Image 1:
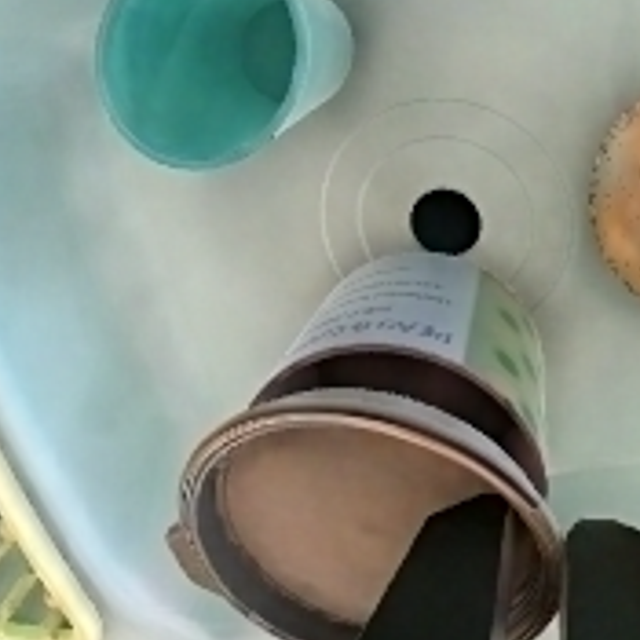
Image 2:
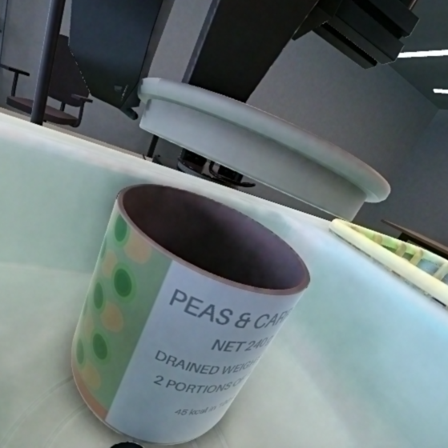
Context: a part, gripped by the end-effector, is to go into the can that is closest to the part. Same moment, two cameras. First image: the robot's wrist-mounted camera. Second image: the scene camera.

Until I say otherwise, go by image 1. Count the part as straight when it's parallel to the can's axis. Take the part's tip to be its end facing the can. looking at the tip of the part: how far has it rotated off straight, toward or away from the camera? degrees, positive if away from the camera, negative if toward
-6°

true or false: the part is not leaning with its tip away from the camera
true

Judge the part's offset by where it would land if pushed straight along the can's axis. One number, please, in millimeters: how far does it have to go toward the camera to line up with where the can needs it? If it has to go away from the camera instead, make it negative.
-6 mm

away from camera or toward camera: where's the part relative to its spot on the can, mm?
toward camera, 6 mm
